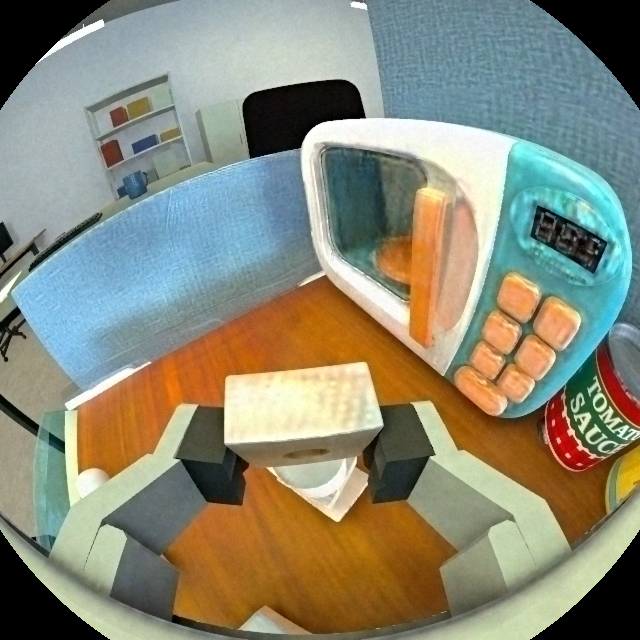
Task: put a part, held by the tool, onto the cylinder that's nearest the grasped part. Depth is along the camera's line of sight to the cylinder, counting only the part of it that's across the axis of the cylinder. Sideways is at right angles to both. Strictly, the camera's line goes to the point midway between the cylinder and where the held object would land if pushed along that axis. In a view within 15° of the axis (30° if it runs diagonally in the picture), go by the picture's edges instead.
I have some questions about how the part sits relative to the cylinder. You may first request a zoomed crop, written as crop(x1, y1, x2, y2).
crop(220, 360, 410, 550)
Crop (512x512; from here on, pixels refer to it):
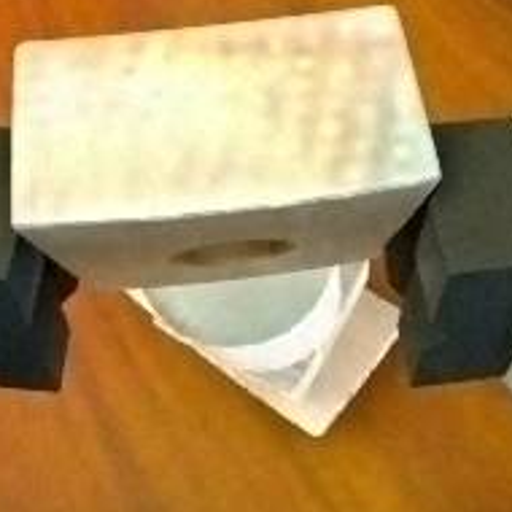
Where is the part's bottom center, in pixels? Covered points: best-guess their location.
(227, 215)
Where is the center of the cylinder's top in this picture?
(233, 251)
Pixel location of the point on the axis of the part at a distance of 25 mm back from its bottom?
(217, 132)
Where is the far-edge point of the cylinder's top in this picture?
(189, 172)
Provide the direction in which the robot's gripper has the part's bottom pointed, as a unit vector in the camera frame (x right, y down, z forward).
[-0.03, 0.65, 0.76]
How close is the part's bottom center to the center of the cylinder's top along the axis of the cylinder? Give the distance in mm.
28.2 mm
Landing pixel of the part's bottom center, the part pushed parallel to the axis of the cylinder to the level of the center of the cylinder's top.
(260, 276)
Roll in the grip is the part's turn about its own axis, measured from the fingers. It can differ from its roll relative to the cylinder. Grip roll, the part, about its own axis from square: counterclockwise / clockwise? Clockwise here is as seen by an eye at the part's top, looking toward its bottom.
Counterclockwise
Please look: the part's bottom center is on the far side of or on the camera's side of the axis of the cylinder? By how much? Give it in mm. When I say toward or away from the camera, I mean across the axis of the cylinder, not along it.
Camera's side, 5.3 mm
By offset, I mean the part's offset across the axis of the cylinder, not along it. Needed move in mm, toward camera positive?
-5.3 mm
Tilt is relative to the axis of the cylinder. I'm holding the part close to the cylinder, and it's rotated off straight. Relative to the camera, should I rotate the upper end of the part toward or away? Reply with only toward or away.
away
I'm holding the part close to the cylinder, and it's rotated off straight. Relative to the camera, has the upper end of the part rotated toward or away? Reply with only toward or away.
toward
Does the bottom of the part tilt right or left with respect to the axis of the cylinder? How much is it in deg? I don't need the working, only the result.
Left, 5°
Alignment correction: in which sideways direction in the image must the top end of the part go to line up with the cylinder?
Left
